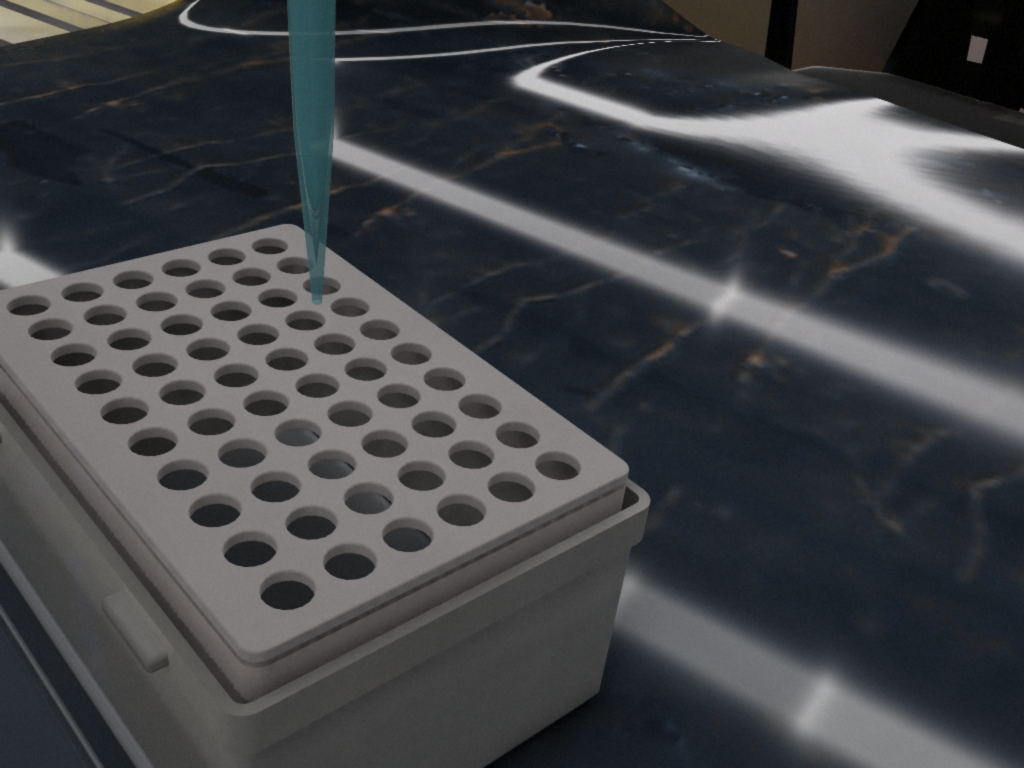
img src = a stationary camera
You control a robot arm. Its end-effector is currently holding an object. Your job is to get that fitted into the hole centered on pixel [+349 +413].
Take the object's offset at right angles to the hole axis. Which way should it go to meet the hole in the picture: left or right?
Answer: Right
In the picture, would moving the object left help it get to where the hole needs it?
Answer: No
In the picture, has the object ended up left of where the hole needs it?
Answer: Yes
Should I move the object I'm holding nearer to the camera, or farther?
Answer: I should move it nearer.
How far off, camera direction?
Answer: 4.5 mm too far from the camera.
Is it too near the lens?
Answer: No
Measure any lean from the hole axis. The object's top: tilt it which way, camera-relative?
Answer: Away from the camera.
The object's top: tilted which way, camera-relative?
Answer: Toward the camera.
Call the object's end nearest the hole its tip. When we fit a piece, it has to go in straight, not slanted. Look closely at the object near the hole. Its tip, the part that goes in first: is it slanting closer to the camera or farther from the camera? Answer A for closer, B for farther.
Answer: B
